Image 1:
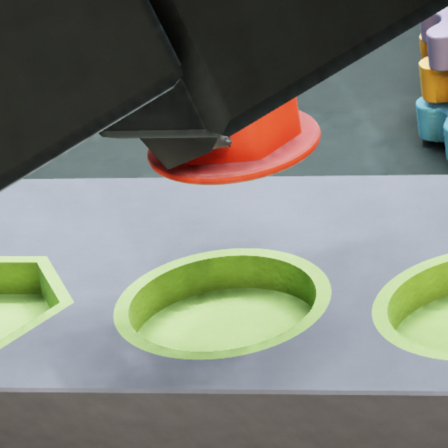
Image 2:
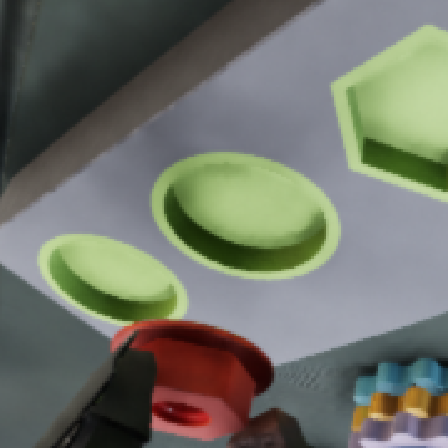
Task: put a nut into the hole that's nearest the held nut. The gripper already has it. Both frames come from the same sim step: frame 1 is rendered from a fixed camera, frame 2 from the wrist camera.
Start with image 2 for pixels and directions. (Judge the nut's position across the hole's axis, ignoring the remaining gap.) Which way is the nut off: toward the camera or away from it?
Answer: Away from the camera, 6.5 mm.

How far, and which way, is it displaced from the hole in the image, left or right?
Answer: 2.4 mm left

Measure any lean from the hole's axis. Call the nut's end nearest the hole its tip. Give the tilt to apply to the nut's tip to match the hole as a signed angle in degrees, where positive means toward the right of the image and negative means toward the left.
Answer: +4°

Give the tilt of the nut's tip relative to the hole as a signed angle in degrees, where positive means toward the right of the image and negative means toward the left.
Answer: -4°

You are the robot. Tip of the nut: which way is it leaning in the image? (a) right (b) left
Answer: b
